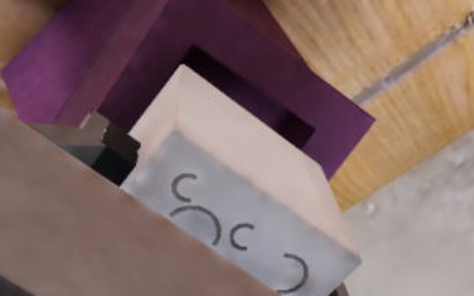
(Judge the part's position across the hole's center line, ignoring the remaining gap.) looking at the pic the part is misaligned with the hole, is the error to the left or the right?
to the left

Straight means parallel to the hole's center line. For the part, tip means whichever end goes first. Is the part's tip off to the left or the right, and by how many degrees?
The right, 17°

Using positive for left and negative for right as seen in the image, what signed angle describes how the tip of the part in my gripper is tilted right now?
-17°

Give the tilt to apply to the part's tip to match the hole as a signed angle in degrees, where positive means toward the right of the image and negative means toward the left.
-17°
